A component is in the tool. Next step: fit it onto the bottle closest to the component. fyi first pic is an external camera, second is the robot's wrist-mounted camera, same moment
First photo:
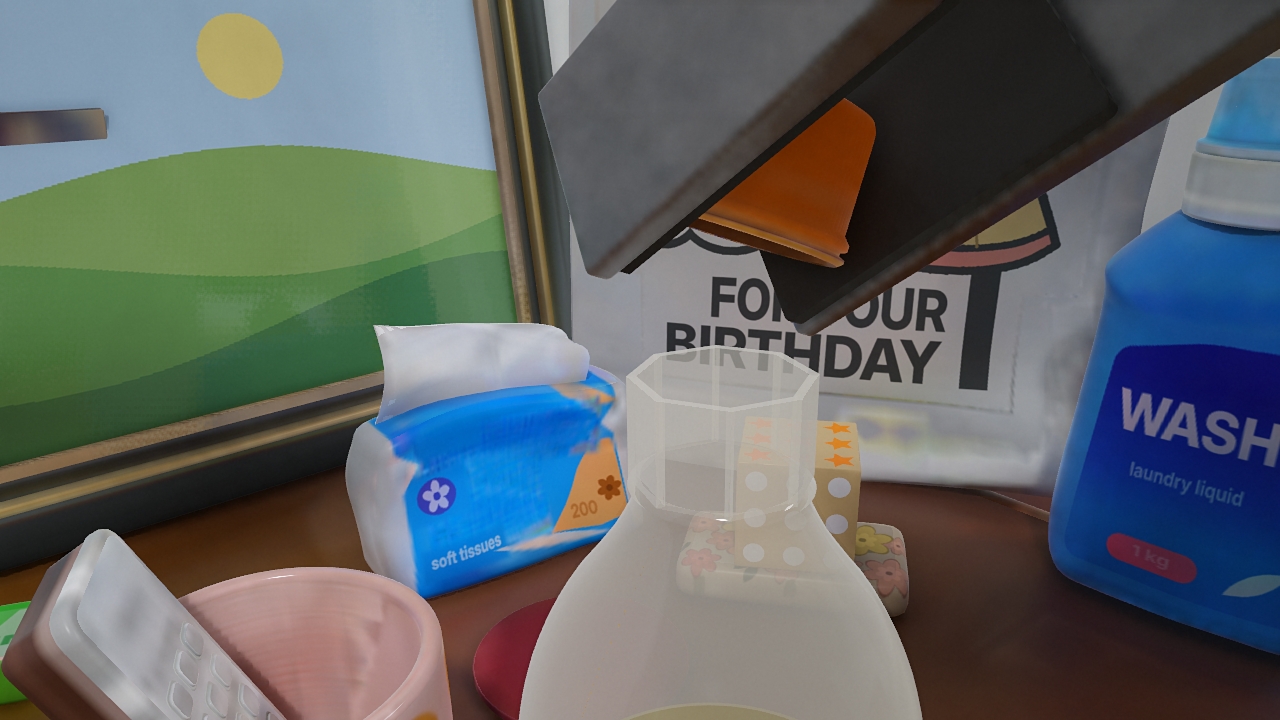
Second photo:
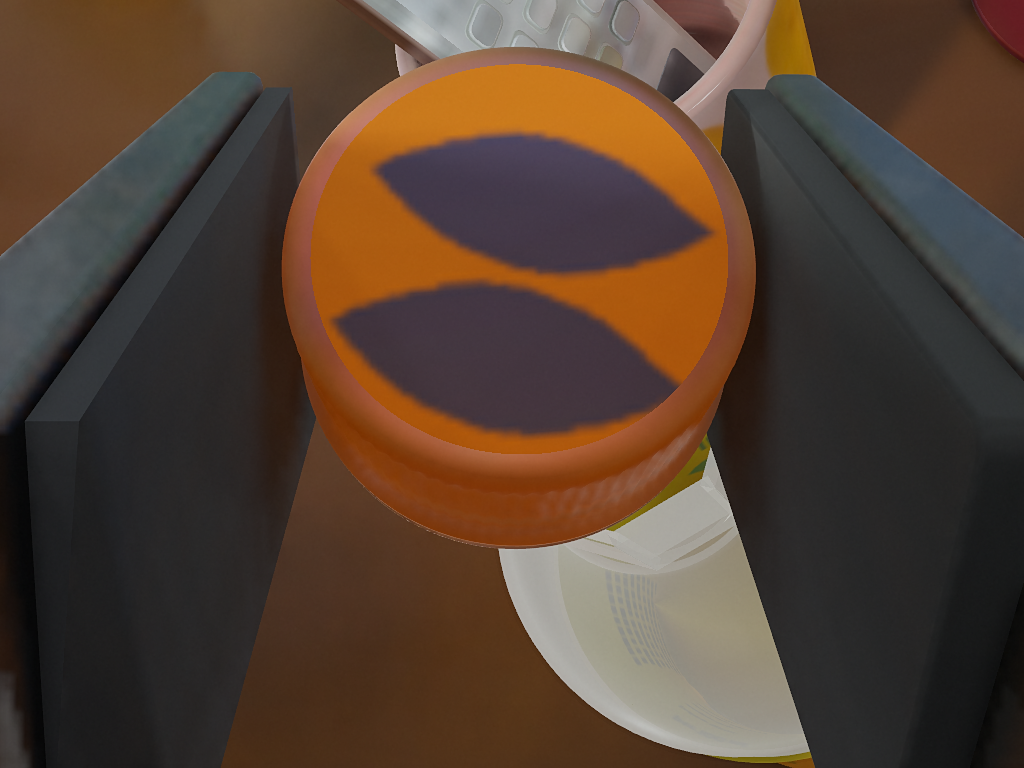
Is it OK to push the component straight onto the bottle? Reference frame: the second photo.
No. Swing the component's tail end 22° left, pivoting on its leading end. Then push it straight on.
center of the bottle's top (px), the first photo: (723, 374)
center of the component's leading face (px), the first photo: (723, 233)
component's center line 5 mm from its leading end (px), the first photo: (734, 198)
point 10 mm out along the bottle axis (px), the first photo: (724, 309)
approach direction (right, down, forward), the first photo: [0.01, 0.94, 0.33]
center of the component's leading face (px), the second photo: (514, 342)
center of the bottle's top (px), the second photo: (600, 404)
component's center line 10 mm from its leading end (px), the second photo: (516, 301)
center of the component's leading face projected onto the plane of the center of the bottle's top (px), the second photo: (590, 408)
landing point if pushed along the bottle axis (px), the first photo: (720, 376)

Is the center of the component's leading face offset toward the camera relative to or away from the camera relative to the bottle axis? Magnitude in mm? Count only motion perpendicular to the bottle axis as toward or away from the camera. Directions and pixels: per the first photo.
1.0 mm toward

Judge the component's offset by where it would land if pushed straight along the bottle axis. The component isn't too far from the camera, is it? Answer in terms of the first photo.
No, it isn't.

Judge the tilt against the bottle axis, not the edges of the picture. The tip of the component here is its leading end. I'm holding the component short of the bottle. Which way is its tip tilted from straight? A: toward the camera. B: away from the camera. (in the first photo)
A
